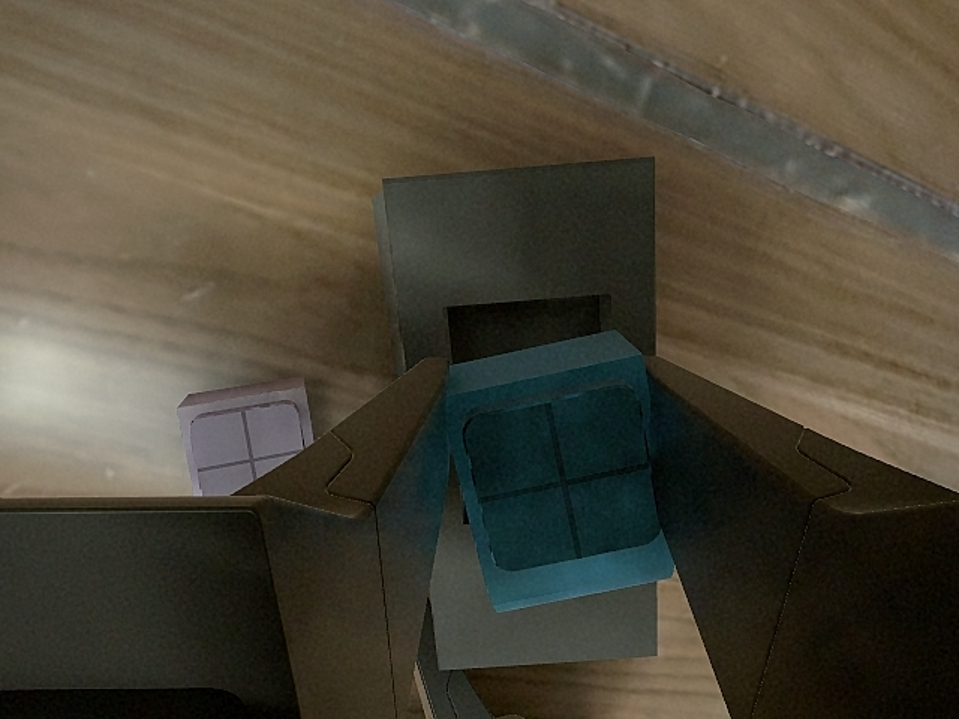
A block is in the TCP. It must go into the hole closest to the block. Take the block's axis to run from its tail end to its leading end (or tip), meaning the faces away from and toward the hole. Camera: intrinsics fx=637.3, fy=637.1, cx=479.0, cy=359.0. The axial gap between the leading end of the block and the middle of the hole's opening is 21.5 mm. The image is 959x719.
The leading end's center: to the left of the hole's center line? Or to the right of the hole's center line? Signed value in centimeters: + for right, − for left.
0.17
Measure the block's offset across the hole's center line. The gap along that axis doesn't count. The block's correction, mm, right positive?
-1.7 mm
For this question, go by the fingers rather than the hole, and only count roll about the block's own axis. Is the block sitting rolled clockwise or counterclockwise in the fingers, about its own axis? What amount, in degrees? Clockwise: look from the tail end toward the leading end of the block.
counterclockwise, 12°
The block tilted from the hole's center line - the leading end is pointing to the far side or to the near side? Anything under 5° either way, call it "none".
none
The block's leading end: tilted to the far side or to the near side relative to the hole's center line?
far side
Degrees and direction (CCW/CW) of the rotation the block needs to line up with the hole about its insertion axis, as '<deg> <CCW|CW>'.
8 CW
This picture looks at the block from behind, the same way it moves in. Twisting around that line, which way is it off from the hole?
Counterclockwise.
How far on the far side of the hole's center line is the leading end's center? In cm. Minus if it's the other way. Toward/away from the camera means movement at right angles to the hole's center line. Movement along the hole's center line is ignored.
0.30
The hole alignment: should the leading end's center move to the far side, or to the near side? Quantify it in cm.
near side, 0.30 cm
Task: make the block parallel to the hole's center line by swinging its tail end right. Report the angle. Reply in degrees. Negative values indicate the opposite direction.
-1
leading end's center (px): (554,467)
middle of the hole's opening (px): (533,415)
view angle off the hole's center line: 21°
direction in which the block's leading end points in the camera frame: [-0.01, -0.24, 0.97]
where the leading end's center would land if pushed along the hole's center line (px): (543,425)
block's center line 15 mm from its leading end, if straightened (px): (564,506)
